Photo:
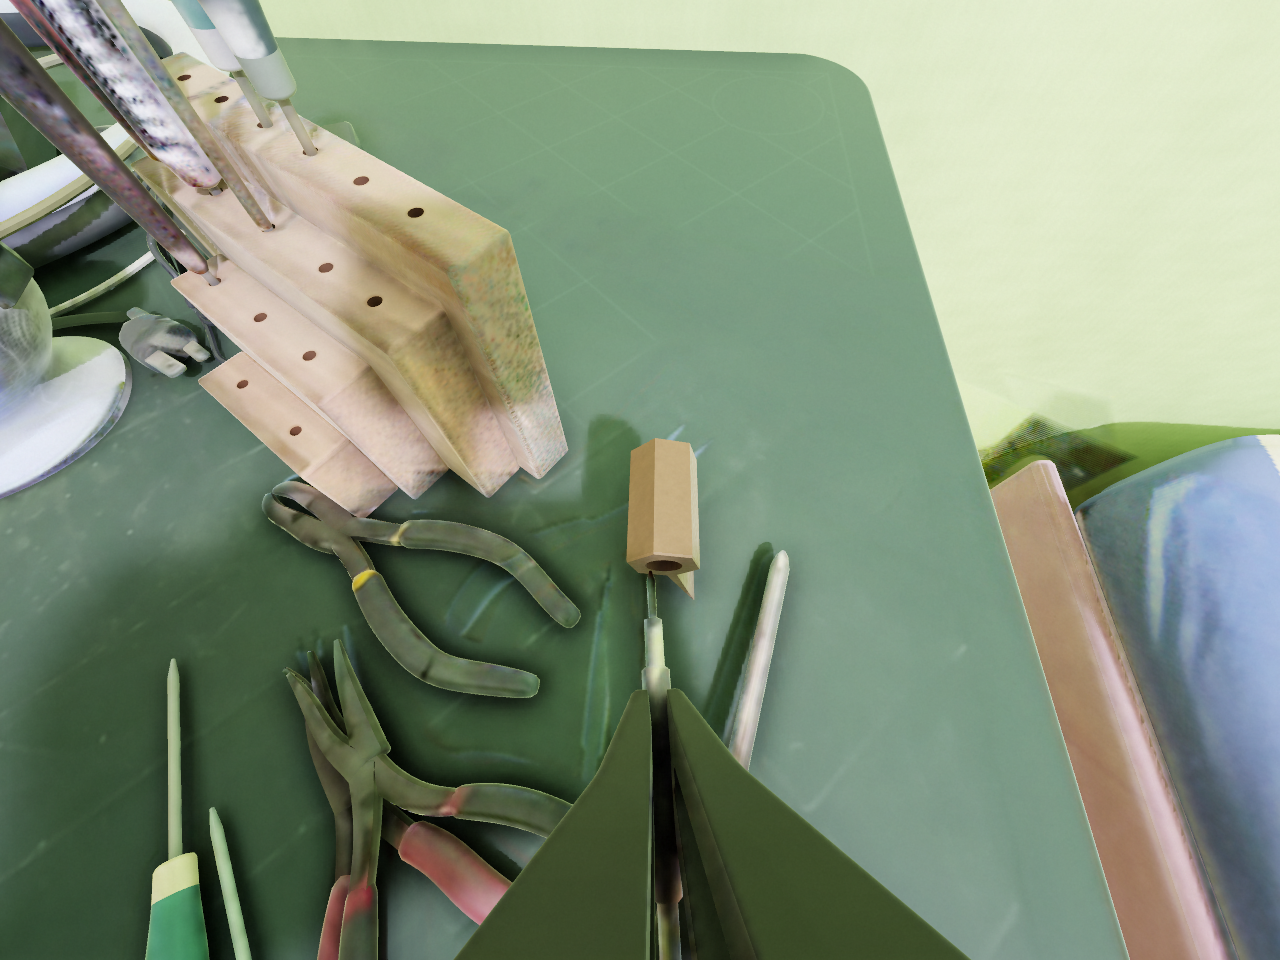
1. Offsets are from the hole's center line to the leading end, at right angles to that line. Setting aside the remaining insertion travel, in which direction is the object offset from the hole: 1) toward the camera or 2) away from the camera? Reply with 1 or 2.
2

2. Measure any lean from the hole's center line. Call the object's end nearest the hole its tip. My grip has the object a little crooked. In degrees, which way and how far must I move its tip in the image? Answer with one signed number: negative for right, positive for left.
-4°

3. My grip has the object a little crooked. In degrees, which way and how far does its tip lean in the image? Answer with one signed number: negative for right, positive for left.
4°

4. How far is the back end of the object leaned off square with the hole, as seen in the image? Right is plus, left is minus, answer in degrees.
4°

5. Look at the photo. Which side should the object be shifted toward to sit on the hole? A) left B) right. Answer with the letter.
B
